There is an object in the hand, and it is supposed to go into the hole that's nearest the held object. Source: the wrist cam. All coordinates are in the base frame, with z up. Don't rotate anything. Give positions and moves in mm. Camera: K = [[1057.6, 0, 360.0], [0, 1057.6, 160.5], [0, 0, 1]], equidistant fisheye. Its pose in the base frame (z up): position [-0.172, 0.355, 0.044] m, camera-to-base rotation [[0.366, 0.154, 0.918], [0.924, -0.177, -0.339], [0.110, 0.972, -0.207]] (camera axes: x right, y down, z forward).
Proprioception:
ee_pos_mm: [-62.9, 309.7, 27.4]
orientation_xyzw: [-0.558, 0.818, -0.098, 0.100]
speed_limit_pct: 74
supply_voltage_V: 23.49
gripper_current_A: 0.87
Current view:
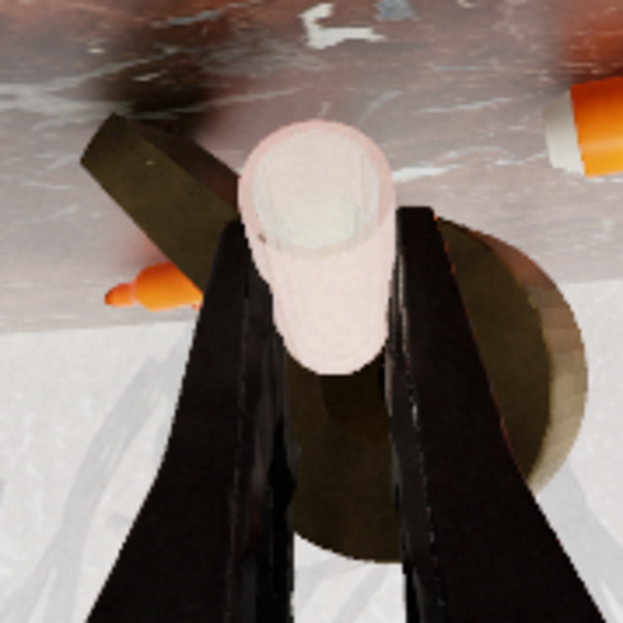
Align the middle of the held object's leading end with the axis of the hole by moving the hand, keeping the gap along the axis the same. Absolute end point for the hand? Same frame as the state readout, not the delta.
[-62.9, 310.5, 36.3]
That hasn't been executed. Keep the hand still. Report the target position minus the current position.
[0.0, 0.0, 0.0]
